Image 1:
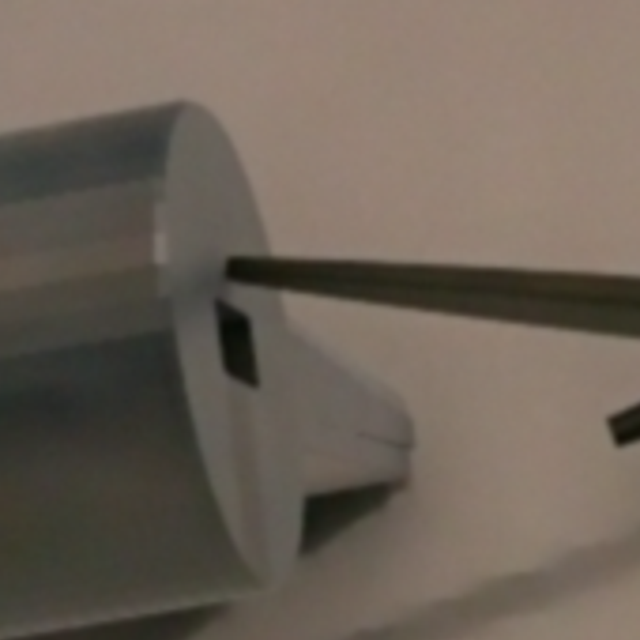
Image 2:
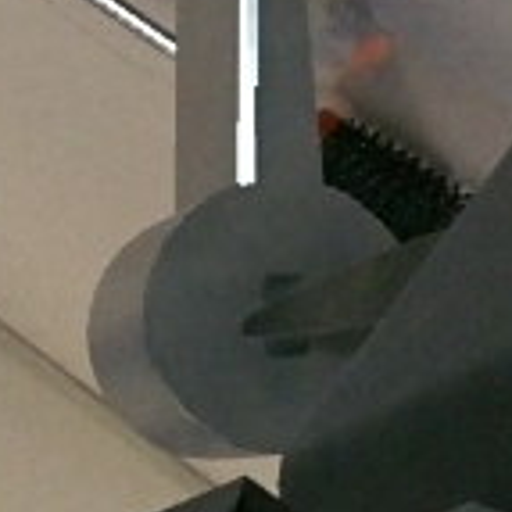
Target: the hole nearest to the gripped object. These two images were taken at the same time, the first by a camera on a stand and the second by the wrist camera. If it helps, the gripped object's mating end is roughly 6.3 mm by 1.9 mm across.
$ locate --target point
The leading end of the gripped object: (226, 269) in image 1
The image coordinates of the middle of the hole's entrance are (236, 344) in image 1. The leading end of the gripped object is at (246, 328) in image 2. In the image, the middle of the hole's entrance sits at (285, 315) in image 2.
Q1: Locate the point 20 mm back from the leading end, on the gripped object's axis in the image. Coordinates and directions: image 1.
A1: (550, 299)

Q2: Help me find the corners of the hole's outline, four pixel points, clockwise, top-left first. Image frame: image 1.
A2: (212, 294), (250, 315), (260, 392), (223, 374)

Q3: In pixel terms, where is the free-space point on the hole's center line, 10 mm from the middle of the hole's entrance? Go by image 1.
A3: (395, 315)

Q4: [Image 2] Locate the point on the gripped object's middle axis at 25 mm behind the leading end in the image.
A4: (362, 294)

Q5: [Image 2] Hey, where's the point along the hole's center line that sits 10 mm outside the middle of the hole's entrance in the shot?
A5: (308, 308)

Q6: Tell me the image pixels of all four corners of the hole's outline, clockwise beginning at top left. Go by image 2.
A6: (261, 273), (305, 273), (309, 356), (265, 358)

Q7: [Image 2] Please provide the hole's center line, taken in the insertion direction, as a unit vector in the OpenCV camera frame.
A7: [-0.42, 0.09, 0.90]

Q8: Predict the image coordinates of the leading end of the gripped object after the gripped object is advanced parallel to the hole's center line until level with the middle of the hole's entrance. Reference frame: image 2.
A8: (245, 328)

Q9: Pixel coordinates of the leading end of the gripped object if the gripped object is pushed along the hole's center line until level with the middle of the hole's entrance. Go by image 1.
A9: (221, 269)

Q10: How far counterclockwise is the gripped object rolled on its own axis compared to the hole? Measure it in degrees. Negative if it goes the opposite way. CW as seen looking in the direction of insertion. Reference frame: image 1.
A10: -13.0

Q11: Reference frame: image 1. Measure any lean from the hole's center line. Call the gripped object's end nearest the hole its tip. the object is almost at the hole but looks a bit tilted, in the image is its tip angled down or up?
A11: its tip is angled up.

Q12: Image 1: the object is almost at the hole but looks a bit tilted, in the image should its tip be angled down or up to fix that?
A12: its tip should be angled down.

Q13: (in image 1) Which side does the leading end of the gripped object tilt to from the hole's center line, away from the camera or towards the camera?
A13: Towards

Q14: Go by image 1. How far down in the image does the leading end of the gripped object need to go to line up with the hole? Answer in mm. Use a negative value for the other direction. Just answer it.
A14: 4.6

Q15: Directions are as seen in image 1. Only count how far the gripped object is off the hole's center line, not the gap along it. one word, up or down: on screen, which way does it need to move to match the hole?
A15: down
